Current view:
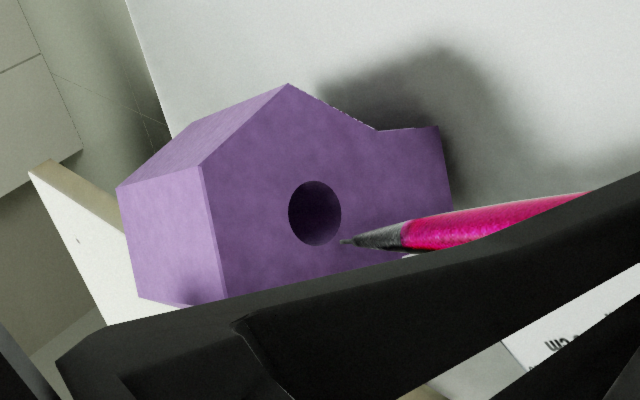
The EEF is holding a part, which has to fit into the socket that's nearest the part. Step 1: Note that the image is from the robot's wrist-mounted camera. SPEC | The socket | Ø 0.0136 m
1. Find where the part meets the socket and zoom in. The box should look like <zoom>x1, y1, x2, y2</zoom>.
<zoom>230, 130, 460, 360</zoom>
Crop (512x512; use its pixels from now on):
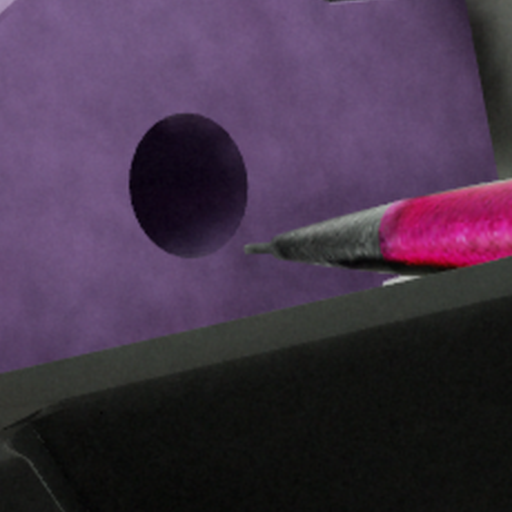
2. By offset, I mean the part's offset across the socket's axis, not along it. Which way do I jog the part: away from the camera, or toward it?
toward
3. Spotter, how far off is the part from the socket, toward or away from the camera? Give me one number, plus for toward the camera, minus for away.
-5.6 mm
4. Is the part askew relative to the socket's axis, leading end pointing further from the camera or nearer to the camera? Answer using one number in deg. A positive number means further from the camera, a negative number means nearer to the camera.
-1.5
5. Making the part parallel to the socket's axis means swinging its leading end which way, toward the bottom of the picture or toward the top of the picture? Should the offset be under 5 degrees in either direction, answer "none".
none
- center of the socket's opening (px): (190, 185)
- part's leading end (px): (247, 249)
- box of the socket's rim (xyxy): [129, 113, 247, 258]
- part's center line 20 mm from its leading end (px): (398, 238)
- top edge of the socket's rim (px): (185, 112)
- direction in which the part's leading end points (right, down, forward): [-0.60, 0.10, 0.79]
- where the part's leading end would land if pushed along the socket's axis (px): (242, 249)
